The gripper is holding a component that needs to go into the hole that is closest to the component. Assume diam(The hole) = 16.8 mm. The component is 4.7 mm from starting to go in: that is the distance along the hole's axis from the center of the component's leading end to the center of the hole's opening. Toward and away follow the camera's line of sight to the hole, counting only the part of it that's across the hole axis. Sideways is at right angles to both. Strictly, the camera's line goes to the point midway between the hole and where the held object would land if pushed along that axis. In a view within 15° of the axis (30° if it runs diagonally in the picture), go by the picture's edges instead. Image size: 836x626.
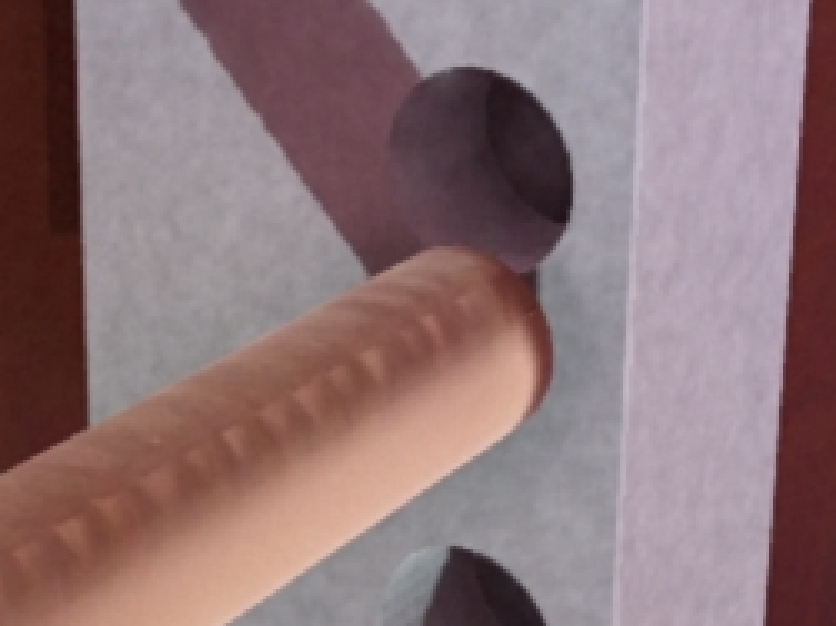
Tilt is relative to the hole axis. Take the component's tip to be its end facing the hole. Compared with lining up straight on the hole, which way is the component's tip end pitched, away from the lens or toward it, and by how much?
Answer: Away from the lens, 1.9°
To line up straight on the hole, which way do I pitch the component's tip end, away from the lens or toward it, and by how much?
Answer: Toward the lens, 1.9°
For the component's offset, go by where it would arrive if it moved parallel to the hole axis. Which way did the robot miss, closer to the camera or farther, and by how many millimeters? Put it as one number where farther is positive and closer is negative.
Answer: +5.1 mm
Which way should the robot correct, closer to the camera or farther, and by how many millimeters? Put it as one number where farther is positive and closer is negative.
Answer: -5.1 mm
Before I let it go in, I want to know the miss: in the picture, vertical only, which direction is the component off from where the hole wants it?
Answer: Down
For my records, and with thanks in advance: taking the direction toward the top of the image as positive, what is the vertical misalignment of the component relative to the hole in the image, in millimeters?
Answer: -11.1 mm
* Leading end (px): (465,341)
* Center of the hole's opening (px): (478,173)
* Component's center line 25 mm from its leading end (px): (286,448)
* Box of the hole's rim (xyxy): [388, 66, 573, 277]
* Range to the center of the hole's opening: 19.9 cm
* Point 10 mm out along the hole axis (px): (408,206)
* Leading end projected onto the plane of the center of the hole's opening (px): (497,323)
